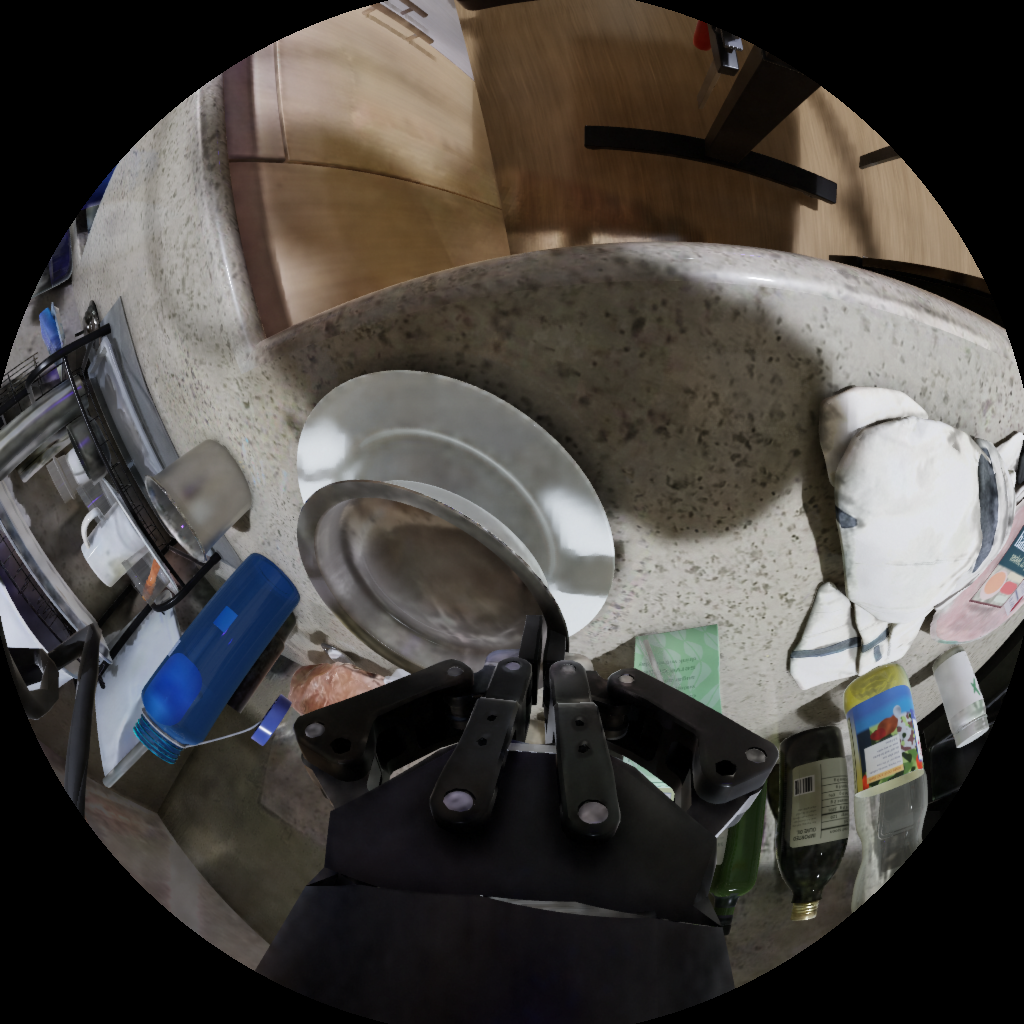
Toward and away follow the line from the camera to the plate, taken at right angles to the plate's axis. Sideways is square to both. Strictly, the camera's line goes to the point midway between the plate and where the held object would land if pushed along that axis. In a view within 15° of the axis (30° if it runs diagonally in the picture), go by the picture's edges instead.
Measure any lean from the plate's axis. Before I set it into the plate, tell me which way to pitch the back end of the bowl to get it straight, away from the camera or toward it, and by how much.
Away from the camera by 4°
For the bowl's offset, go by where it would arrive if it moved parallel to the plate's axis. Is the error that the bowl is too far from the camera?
No
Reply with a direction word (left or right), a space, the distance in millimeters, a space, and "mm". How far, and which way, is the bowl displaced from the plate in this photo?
right 16.1 mm
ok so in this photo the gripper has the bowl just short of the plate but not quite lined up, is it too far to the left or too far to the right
too far to the right
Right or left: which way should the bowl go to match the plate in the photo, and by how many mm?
Left, 16.1 mm
